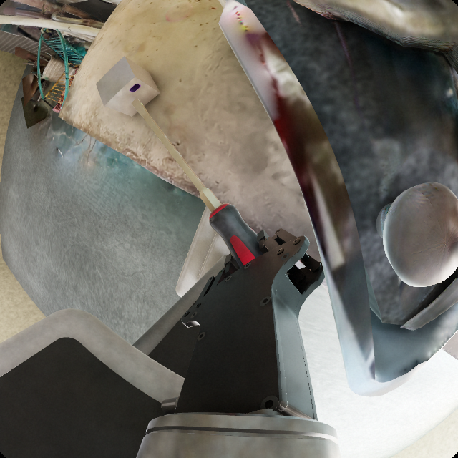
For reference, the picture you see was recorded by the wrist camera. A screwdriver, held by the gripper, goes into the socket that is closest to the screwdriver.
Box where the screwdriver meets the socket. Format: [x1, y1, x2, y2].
[80, 40, 180, 140]
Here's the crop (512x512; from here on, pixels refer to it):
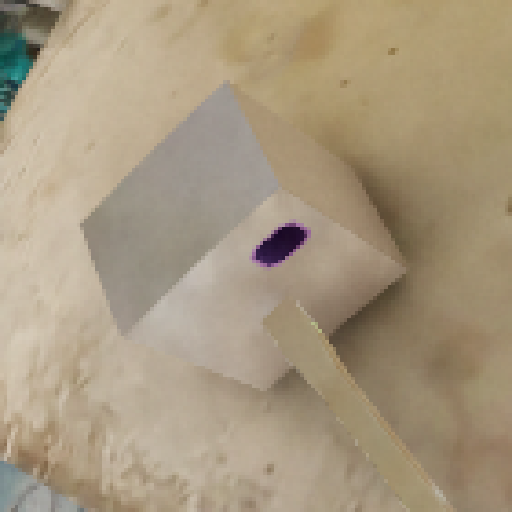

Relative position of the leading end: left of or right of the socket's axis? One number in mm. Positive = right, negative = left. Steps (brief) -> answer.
Leading end at (276, 308), socket at (280, 245)
Gap along the axis ≈ 14.4 mm
Pushed straight in, it lands at (254, 262)
Its miss has a component of 31.3 px left
Scale that way ≈ 5.03 px/mm
Offset = 31.3 / 5.03 = 6.2 mm
=> -6.2

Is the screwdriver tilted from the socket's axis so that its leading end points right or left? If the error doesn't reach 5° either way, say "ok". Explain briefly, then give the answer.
Leading end at (276, 308)
50 mm back along its center line: (401, 471)
If it were straight, that would be at (368, 496)
The difference has a component of 40.9 px right
At about 5.64 px/mm, that's 40.9 / 5.64 = 7.3 mm
Its back end leans asin(7.3 / 50) = 8° that way, so its leading end points left
=> left

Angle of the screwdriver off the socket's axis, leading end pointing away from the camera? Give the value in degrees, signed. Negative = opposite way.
2

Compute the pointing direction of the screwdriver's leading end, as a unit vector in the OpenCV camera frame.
[-0.61, -0.80, -0.01]
